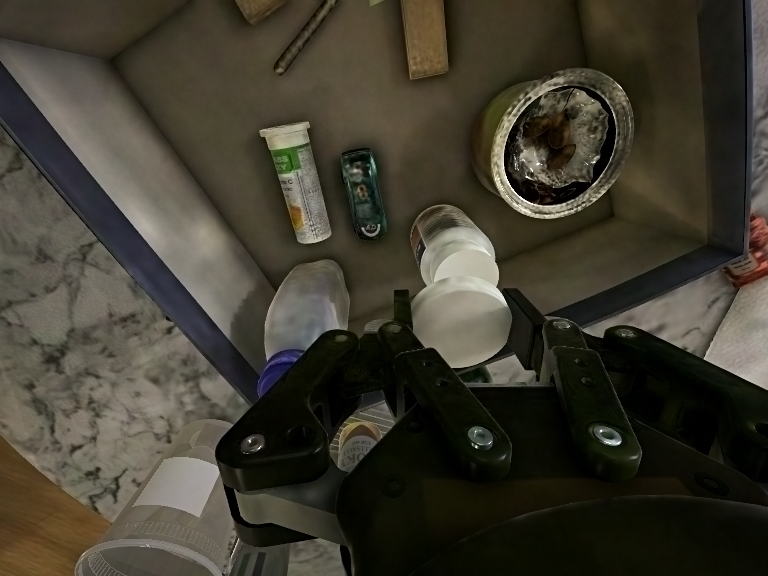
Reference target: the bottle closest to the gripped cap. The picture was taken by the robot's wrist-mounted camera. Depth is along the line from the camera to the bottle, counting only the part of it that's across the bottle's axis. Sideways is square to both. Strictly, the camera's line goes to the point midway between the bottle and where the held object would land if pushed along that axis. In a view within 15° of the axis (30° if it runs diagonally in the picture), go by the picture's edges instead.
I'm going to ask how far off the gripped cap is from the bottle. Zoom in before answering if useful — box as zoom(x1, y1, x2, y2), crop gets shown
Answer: zoom(290, 210, 520, 440)
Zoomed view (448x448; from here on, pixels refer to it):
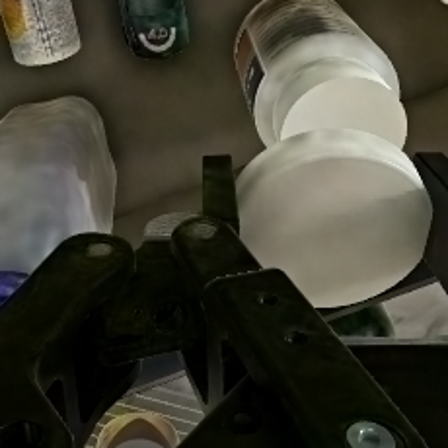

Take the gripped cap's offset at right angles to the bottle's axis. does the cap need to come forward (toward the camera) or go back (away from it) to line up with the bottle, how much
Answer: back, 15.8 mm

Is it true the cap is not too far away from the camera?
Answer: Yes

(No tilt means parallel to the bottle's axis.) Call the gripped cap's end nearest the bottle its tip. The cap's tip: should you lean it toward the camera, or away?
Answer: away

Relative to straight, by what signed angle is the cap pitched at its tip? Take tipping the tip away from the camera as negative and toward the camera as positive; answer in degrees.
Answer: +5.7°

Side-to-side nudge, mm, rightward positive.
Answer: 13.8 mm

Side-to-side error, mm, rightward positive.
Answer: -13.8 mm

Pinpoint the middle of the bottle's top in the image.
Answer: [343, 136]

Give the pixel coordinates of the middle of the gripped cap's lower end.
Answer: [322, 209]

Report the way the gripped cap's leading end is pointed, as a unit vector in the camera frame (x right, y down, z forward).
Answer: [0.00, -0.56, 0.83]

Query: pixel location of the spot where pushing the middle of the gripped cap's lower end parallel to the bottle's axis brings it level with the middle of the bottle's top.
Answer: [284, 115]

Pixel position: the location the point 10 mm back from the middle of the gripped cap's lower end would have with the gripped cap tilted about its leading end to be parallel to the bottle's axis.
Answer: [332, 232]
